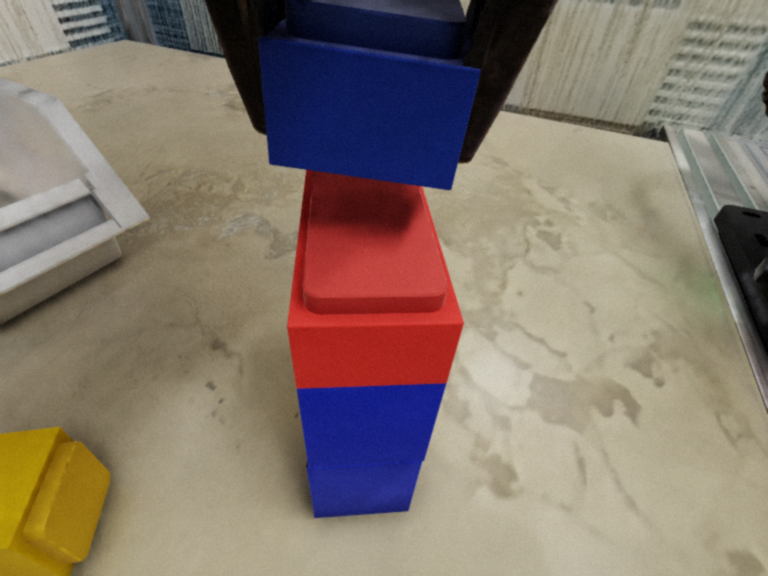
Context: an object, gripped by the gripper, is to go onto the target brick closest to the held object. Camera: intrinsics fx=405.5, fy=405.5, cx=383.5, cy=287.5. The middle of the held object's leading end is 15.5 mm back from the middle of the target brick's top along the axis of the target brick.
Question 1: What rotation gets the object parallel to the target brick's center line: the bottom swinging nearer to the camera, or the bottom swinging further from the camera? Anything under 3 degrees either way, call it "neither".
neither

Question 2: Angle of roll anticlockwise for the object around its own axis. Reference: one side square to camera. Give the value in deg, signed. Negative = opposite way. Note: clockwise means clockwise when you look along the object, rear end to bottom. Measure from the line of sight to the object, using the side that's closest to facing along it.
-4

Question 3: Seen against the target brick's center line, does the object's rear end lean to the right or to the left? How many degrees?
Right, 3 degrees

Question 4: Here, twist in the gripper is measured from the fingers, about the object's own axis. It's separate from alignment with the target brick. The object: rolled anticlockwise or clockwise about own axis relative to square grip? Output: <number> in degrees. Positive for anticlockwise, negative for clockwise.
0

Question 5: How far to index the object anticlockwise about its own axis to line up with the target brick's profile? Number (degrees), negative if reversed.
10

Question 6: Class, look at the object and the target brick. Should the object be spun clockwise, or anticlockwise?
anticlockwise
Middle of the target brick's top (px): (368, 206)
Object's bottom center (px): (370, 140)
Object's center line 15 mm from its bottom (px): (377, 58)
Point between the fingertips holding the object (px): (370, 127)
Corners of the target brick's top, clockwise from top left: (314, 149), (410, 151), (452, 294), (299, 297)
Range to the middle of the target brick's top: 9.5 cm
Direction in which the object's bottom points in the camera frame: [-0.11, 0.73, 0.68]
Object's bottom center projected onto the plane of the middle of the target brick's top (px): (367, 207)
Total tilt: 3 degrees
